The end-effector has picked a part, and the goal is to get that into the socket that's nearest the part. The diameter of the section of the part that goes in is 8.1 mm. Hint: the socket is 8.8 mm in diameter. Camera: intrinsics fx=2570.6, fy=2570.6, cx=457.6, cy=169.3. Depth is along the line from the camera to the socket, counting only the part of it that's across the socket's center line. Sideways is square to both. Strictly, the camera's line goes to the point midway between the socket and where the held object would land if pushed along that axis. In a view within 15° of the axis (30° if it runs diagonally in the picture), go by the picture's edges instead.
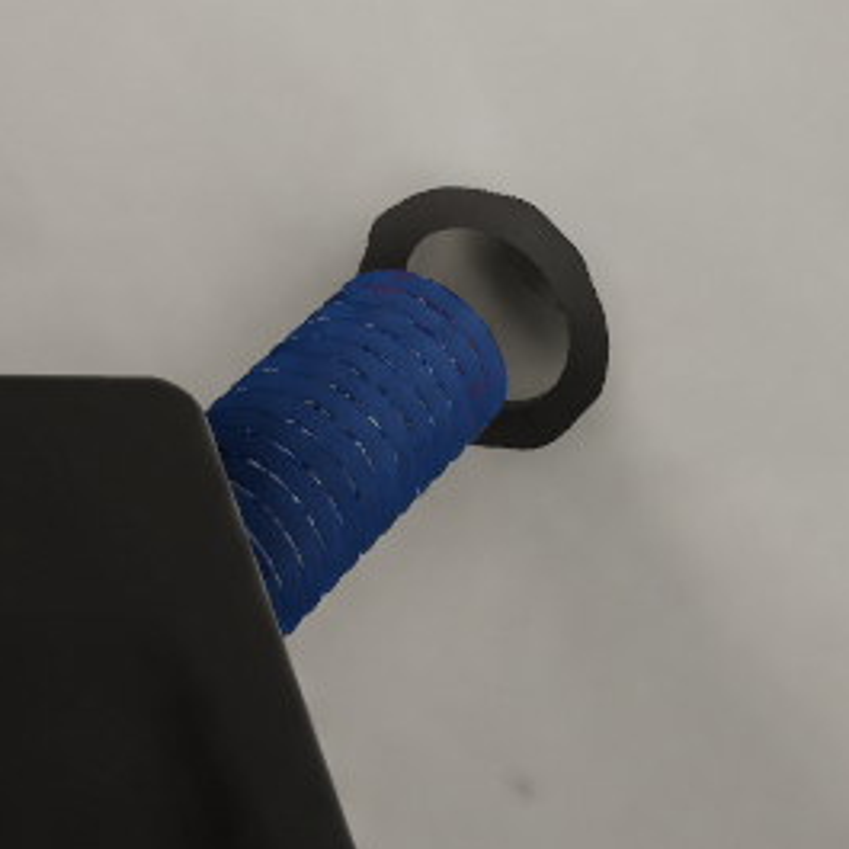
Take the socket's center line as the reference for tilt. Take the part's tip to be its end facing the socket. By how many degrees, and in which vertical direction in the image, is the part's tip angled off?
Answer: 2° up
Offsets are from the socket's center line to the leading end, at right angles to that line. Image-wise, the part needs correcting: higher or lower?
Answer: Lower
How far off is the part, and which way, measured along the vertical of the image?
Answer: 0.6 mm toward the top
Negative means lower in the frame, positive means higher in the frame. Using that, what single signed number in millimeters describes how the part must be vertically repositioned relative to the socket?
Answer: -0.6 mm
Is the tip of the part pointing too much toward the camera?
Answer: Yes
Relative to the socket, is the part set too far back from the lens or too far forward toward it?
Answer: Too far forward toward the lens, 4.5 mm.
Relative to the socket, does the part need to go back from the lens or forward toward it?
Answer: Back from the lens, 4.5 mm.
